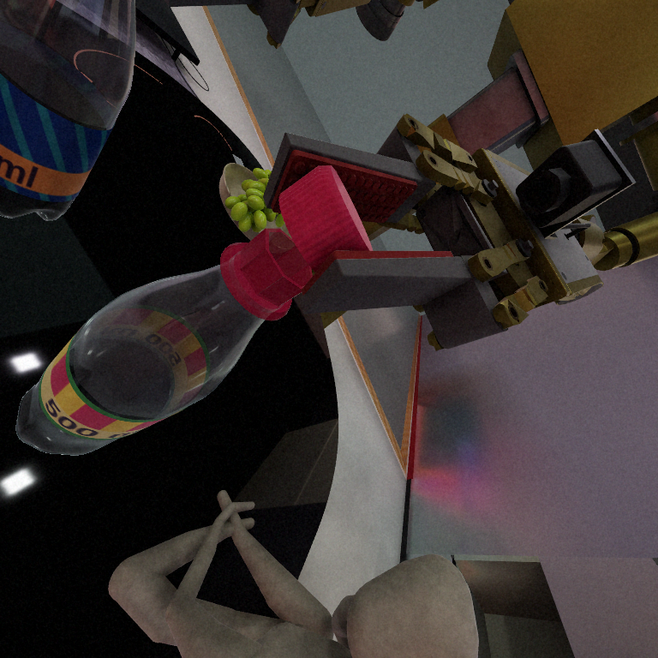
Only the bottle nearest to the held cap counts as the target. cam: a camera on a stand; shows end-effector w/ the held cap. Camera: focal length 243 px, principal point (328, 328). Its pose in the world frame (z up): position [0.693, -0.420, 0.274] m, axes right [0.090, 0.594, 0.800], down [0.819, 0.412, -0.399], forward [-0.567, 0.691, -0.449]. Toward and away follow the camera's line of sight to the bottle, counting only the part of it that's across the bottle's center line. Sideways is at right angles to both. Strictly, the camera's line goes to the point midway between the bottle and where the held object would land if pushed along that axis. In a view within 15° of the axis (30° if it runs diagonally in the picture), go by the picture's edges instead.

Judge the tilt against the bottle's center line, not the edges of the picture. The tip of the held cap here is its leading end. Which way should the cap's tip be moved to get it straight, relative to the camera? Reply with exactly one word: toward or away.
away
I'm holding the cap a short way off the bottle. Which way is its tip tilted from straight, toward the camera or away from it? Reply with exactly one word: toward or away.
toward
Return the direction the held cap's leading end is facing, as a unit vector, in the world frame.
[0.03, -0.11, -0.99]
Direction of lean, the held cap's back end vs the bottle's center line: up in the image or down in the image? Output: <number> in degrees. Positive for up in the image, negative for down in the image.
-4
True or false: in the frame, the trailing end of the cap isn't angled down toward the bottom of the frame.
False
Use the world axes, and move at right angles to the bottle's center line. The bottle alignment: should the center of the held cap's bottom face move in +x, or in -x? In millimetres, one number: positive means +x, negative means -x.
-0.9
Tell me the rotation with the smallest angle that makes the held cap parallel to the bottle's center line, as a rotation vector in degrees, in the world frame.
[6, 2, 0]
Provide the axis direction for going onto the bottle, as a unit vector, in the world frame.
[0.00, 0.00, -1.00]
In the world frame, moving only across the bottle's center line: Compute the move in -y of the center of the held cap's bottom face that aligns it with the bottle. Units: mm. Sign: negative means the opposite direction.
-2.2
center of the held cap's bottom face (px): (309, 239)
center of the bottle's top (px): (291, 258)
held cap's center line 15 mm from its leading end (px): (350, 214)
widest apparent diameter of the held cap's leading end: 102 px
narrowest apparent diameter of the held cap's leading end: 26 px
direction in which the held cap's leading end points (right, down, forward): [-0.86, 0.38, 0.35]
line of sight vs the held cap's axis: 75°
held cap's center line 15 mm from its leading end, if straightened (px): (348, 210)
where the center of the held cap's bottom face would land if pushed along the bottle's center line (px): (286, 256)
